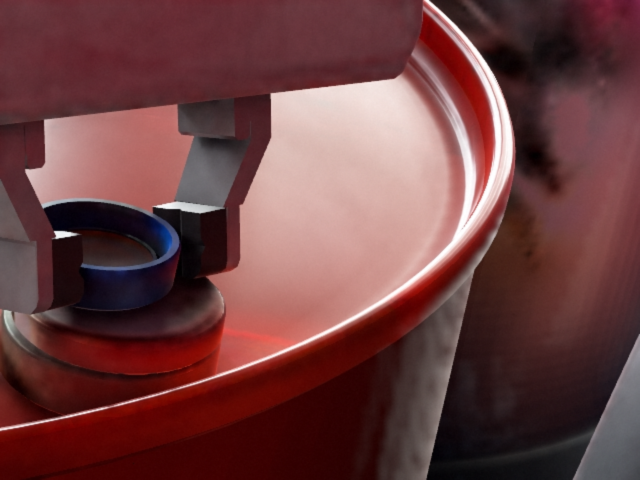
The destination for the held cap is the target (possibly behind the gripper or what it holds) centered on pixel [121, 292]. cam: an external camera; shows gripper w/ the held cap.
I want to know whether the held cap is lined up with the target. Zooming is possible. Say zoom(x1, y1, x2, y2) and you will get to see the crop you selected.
zoom(0, 90, 390, 480)
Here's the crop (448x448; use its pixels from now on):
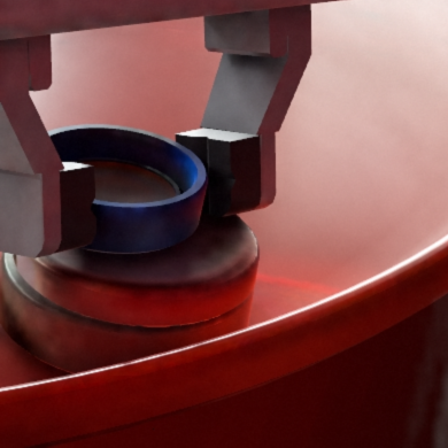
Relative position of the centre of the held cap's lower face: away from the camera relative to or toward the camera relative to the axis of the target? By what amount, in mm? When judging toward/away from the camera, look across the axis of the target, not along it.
away, 4.7 mm
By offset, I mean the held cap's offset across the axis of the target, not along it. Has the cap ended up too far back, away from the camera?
Yes
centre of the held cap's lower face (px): [109, 212]
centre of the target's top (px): [139, 232]
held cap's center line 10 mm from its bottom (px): [113, 172]
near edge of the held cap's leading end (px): [102, 255]
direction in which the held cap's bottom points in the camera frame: [-0.16, 0.89, 0.43]
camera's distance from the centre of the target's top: 44.7 cm
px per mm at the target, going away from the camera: 2.2
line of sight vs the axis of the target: 62°
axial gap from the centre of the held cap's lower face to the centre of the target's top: 1.5 mm
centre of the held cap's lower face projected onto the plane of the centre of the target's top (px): [108, 218]
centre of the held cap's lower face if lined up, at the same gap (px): [140, 226]
